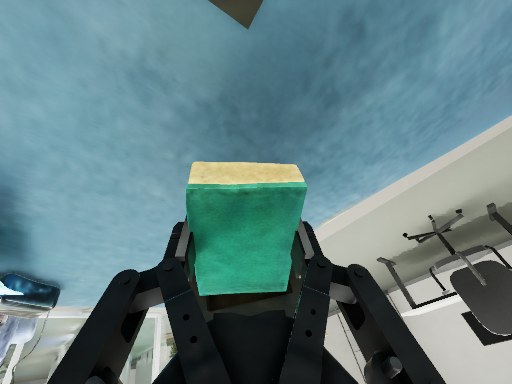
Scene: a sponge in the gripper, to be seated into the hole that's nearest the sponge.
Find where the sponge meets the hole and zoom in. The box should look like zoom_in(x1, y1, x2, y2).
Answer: zoom_in(130, 140, 340, 350)
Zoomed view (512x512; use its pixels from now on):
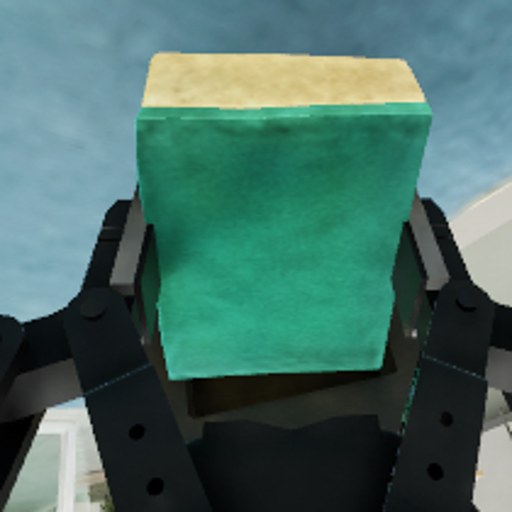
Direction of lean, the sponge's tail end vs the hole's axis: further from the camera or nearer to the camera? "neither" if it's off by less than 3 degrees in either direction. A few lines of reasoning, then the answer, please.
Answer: If it were straight, the sponge would be seen about 19° from end-on
It's seen about 34° from end-on
Its tail end leans 34 - 19 = 15° further from the camera, so its leading end points nearer to the camera
So: Further
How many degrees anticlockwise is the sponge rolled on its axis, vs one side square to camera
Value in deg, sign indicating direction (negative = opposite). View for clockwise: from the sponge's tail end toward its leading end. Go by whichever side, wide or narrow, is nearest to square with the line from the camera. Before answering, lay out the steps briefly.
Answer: Across its leading end, its midline runs from (172, 344) to (373, 335)
Square to the camera, that would run from (172, 339) to (373, 341)
So it's rolled about 4° anticlockwise
So: 4
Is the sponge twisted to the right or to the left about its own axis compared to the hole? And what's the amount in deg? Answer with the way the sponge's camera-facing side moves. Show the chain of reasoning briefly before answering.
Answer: Across its leading end, its midline runs from (172, 344) to (373, 335)
Matched to the hole, that would run from (171, 358) to (369, 323)
So it's rolled about 9° to the left
So: 9 degrees left
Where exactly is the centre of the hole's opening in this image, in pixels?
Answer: (288, 351)
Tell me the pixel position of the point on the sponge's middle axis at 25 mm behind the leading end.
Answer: (275, 292)
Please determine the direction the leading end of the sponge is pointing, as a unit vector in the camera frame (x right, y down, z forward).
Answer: [-0.05, 0.82, 0.57]
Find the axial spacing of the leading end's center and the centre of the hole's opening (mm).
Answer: 3.1
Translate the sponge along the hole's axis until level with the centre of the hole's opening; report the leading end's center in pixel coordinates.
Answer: (274, 343)
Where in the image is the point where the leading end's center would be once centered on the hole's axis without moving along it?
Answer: (288, 348)
